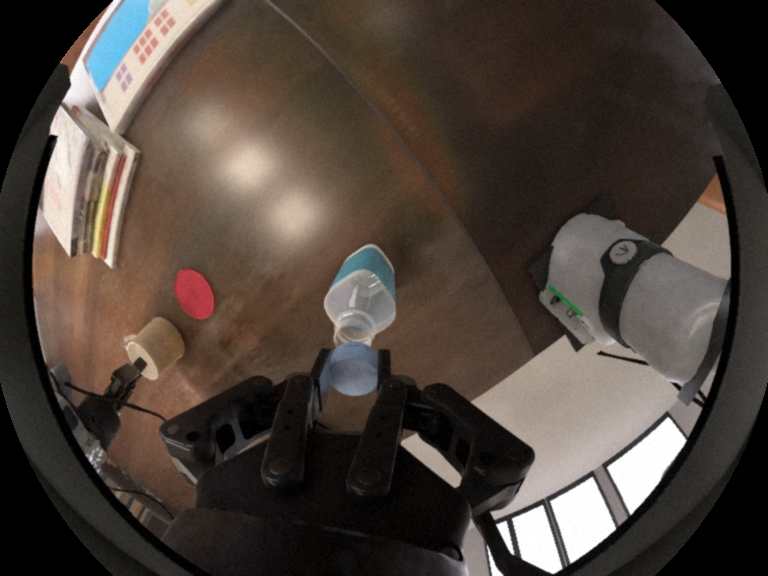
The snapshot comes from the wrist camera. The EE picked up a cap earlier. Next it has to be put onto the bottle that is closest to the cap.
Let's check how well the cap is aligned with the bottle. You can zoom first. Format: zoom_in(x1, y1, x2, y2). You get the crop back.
zoom_in(310, 310, 420, 420)
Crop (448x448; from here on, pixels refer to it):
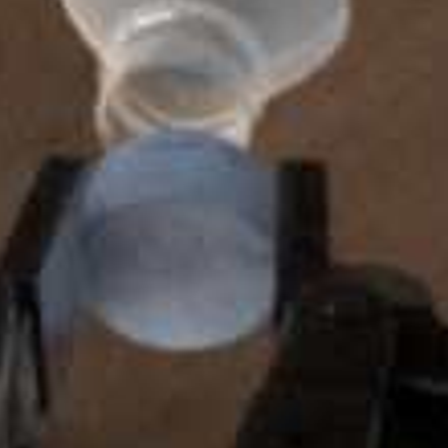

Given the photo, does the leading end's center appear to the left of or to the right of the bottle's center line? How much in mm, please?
Right, 4.6 mm

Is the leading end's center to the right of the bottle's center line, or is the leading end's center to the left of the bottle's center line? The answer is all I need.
Right

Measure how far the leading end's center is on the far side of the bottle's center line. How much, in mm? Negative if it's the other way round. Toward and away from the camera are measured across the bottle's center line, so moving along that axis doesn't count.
-1.4

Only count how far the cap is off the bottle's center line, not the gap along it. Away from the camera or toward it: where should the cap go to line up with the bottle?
Away from it
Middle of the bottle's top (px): [172, 126]
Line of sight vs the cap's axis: 36.7°
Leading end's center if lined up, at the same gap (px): [153, 213]
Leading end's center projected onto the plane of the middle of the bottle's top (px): [200, 125]
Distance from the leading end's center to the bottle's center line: 4.8 mm
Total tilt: 3.0°
